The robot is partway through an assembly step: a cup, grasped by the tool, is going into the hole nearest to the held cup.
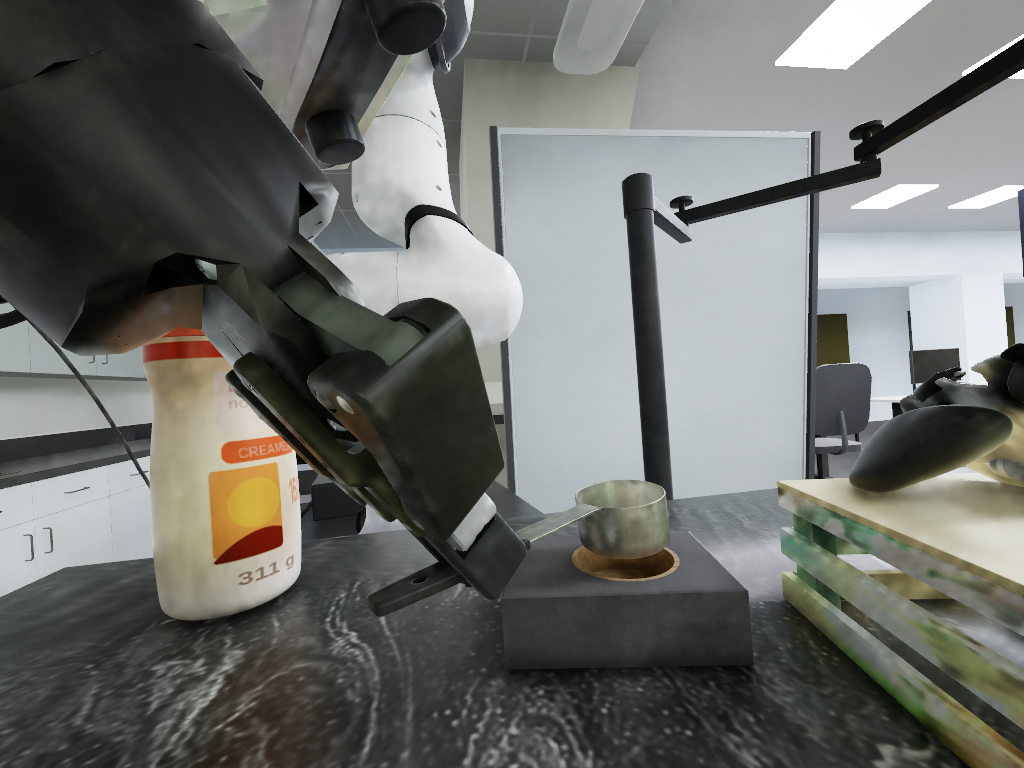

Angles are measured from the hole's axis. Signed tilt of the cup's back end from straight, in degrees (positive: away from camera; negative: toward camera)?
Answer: -3.7°

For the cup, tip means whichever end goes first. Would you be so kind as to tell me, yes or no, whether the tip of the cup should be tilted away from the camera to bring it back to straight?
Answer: No

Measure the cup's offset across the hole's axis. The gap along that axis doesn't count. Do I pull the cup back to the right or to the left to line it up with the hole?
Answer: left

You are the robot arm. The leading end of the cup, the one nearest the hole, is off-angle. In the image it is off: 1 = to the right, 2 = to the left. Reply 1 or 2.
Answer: 1

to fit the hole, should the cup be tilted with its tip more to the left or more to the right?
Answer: left

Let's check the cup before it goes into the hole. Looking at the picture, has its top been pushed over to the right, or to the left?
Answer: Left
